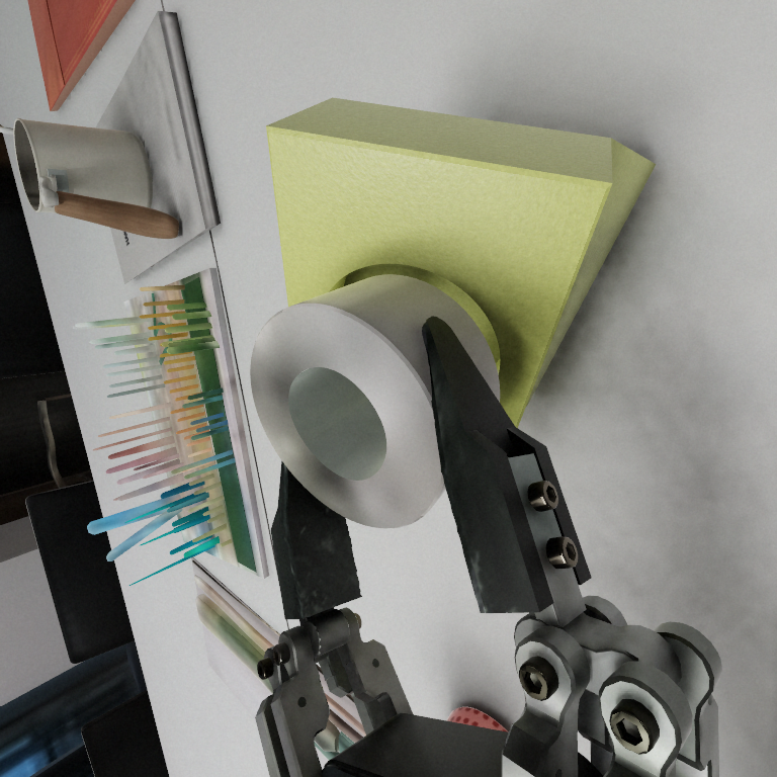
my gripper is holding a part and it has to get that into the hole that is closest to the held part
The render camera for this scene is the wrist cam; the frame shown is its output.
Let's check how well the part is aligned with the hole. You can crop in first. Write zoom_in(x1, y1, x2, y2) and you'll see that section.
zoom_in(270, 120, 700, 550)
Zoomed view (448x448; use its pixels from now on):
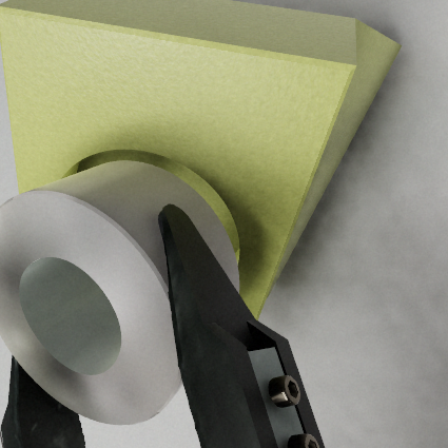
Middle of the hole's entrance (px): [139, 241]
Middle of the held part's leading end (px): [137, 267]
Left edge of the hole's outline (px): [52, 195]
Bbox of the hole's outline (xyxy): [51, 149, 239, 312]
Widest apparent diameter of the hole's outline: 198 px
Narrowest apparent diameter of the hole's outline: 151 px
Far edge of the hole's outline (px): [110, 298]
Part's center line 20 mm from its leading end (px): [97, 296]
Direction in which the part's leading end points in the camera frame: [0.56, -0.40, 0.73]
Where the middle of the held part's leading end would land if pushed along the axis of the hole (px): [153, 237]
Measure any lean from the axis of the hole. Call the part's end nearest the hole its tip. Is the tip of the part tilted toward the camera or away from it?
away
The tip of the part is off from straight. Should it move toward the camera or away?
toward
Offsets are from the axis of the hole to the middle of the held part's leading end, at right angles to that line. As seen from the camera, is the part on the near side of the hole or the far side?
near
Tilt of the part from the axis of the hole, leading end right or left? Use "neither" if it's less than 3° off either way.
Right
